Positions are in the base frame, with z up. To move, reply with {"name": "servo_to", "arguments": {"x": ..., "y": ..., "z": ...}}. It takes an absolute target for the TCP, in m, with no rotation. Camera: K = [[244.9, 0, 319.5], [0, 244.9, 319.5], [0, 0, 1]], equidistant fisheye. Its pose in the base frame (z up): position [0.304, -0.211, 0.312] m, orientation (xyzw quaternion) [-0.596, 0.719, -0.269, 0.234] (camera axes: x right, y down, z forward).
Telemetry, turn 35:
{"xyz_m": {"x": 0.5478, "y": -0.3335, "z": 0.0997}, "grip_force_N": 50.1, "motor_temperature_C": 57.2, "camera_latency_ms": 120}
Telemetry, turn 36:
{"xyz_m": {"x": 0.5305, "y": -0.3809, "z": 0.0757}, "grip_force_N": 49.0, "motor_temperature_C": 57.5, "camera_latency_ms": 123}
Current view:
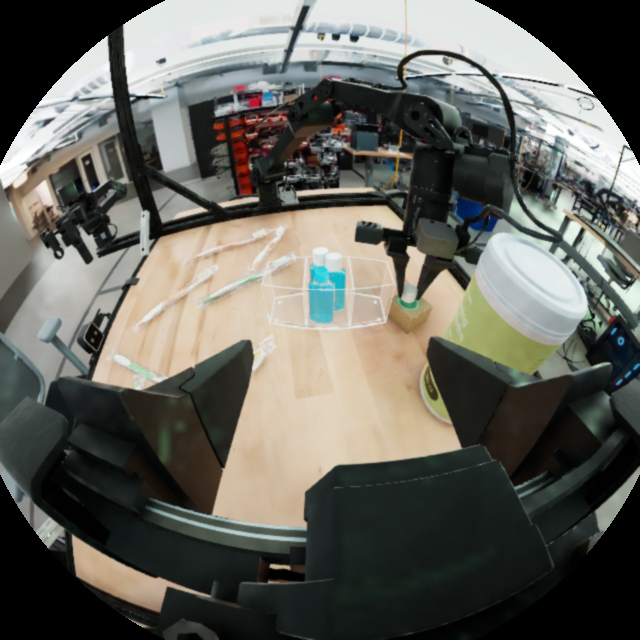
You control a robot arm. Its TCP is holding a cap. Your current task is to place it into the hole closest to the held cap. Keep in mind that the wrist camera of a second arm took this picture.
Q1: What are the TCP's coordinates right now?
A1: {"x": 0.5305, "y": -0.3809, "z": 0.0757}
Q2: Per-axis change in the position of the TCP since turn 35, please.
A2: {"x": -0.0173, "y": -0.0474, "z": -0.0240}
